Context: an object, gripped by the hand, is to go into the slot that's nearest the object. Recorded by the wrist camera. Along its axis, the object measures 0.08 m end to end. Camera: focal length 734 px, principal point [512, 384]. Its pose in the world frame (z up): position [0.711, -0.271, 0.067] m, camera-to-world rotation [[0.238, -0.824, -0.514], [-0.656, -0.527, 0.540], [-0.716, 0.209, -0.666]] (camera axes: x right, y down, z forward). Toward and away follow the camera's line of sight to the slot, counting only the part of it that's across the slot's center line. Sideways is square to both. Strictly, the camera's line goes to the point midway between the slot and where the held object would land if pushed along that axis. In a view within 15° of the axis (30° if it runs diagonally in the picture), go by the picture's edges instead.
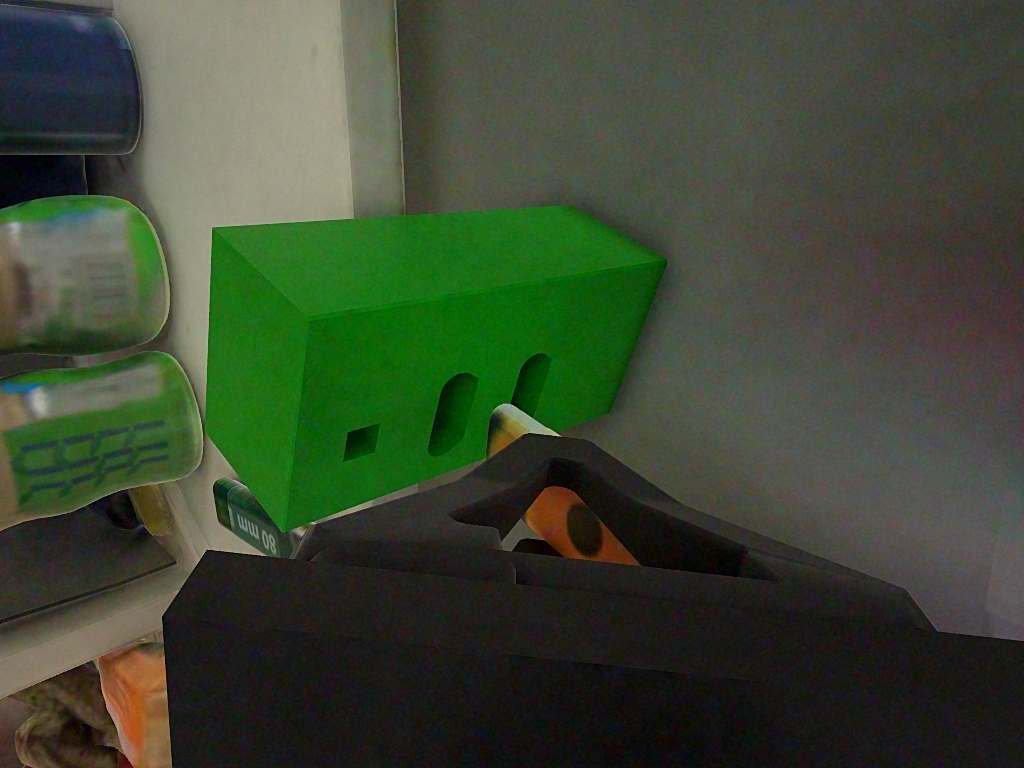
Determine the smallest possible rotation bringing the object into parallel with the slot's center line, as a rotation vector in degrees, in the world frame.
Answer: [10, 0, -13]
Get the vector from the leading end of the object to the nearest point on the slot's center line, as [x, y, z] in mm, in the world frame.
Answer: [-0.9, 0.0, 2.2]
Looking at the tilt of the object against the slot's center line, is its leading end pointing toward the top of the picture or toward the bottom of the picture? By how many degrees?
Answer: down, 3 degrees
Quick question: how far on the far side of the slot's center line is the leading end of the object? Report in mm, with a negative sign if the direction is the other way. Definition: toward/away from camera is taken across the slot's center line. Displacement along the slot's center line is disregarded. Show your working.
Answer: Leading end at [500, 445], slot at [452, 414]
Gap along the axis ≈ 15.2 mm
Pushed straight in, it lands at [460, 409]
Its miss has a component of 2.2 px to the far side
Scale that way ≈ 2.33 px/mm
Offset = 2.2 / 2.33 = 0.9 mm
Answer: 0.9
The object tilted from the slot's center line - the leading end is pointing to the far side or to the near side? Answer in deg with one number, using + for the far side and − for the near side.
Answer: 16
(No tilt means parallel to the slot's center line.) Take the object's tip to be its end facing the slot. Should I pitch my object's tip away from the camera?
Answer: No.
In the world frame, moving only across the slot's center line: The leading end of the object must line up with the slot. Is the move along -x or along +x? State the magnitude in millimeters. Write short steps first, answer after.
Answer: Move toward the bottom of the picture ≈ 2.2 mm, along [-0.73, 0.00, 0.68]
Move to the far side ≈ -0.9 mm, along [-0.68, 0.00, -0.73]
x: 2.2 × -0.73 + -0.9 × -0.68 = -1.0 mm
Answer: -x, 1.0 mm
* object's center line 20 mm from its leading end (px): [552, 485]
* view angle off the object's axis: 44 degrees
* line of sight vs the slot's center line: 55 degrees
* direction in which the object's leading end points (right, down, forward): [-0.56, -0.36, 0.75]
